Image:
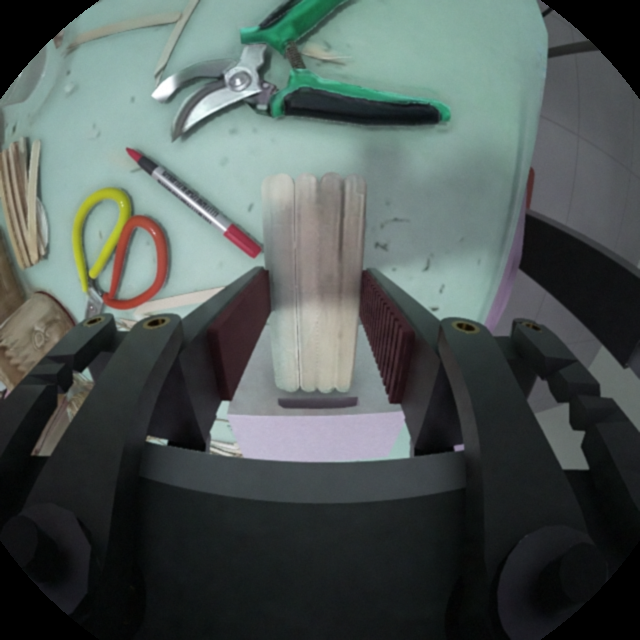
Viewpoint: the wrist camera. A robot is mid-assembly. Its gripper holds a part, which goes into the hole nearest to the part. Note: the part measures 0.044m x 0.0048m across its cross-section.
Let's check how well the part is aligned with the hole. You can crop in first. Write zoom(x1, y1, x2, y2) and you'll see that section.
zoom(110, 110, 460, 460)
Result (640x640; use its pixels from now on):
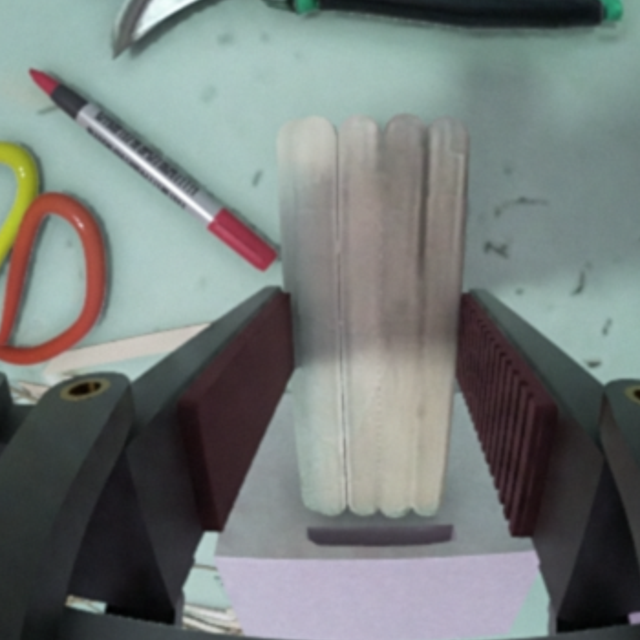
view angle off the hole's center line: 38 degrees
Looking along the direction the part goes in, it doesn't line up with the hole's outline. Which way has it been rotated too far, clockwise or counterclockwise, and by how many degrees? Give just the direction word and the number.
clockwise 3
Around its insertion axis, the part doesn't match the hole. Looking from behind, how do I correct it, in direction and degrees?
Counter-clockwise by 3°
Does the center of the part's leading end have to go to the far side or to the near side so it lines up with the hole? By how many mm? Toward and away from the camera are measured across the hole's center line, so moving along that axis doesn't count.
7.1 mm to the near side
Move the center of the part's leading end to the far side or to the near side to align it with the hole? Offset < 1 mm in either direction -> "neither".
near side
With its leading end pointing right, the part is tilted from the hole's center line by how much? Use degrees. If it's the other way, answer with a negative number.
1
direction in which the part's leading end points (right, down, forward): [-0.01, 0.89, 0.46]
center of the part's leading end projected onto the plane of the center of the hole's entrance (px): [373, 518]
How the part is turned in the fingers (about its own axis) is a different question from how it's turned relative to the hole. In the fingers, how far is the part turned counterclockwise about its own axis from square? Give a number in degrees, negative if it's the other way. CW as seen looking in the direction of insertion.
0
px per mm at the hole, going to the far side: 2.5
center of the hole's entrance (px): [381, 536]
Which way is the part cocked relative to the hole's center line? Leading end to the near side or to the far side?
near side
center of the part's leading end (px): [373, 512]
